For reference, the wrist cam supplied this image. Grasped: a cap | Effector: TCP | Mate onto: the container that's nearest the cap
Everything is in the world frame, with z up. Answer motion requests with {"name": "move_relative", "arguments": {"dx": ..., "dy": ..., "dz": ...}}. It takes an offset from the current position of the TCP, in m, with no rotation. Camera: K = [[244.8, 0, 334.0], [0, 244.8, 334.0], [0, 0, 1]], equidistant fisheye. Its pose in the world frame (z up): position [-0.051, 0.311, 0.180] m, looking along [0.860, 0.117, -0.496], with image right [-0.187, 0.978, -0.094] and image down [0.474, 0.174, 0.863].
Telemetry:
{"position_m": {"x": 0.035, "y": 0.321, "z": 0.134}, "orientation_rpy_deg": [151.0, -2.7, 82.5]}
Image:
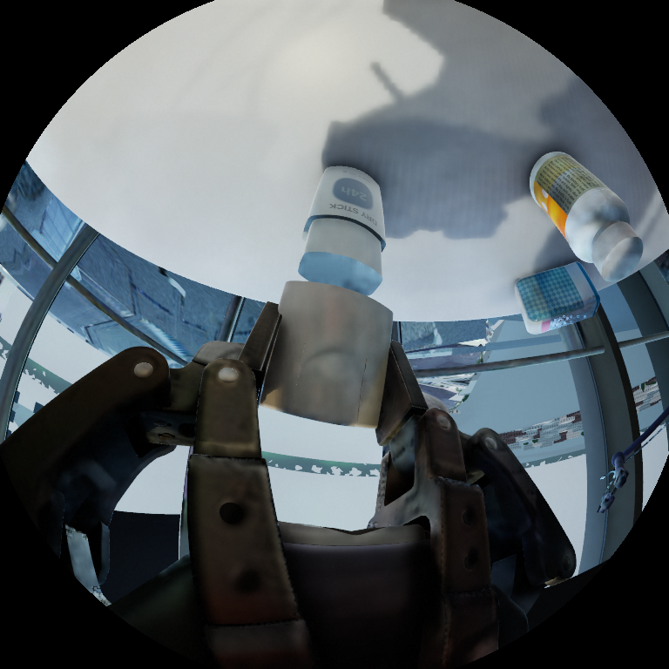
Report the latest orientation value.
[151.0, -2.7, 82.5]
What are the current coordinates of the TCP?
{"x": 0.035, "y": 0.321, "z": 0.134}
